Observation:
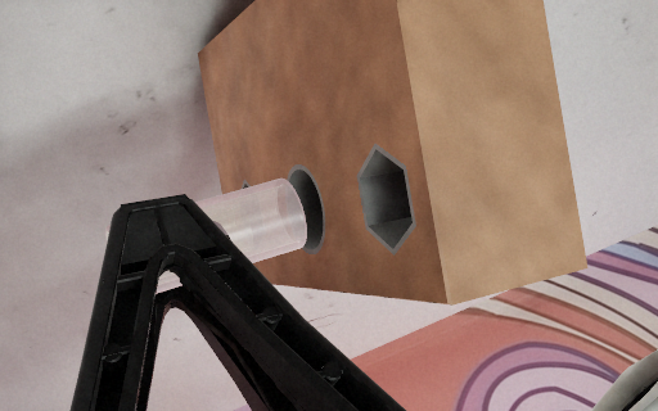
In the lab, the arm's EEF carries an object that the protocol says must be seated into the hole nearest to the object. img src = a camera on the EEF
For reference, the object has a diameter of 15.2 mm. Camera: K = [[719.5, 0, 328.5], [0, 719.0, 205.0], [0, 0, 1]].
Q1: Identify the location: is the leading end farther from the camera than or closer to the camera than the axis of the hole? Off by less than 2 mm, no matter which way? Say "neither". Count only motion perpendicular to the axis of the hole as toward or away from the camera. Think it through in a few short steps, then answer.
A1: Leading end at x=290, y=213, hole at x=304, y=209
Gap along the axis ≈ 3.1 mm
Pushed straight in, it lands at x=304, y=210
Its miss has a component of 0.6 px farther from the camera
Scale that way ≈ 1.92 px/mm
Offset = 0.6 / 1.92 = 0.3 mm
Answer: neither
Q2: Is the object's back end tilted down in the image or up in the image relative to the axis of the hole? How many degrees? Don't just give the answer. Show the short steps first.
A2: Leading end at x=290, y=213
10 mm back along its center line: x=246, y=226
If it were straight, that would be at x=245, y=221
The difference has a component of 4.9 px down in the image
At about 4.92 px/mm, that's 4.9 / 4.92 = 1.0 mm
Its back end leans asin(1.0 / 10) = 6° that way, so its leading end points up in the image
Answer: Down, 6 degrees
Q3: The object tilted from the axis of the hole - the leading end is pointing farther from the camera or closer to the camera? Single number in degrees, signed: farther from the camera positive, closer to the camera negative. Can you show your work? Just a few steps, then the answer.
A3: If it were straight, the object would be seen about 67° from end-on
It's seen about 69° from end-on
Its back end leans 69 - 67 = 2° farther from the camera, so its leading end points closer to the camera
Answer: -2
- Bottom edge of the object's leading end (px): x=300, y=248
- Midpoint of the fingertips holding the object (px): x=154, y=224
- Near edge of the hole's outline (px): x=321, y=206
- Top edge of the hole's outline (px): x=297, y=169
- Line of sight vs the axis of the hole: 66 degrees
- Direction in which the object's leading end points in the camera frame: [0.88, -0.26, 0.41]
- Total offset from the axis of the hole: 0.4 mm
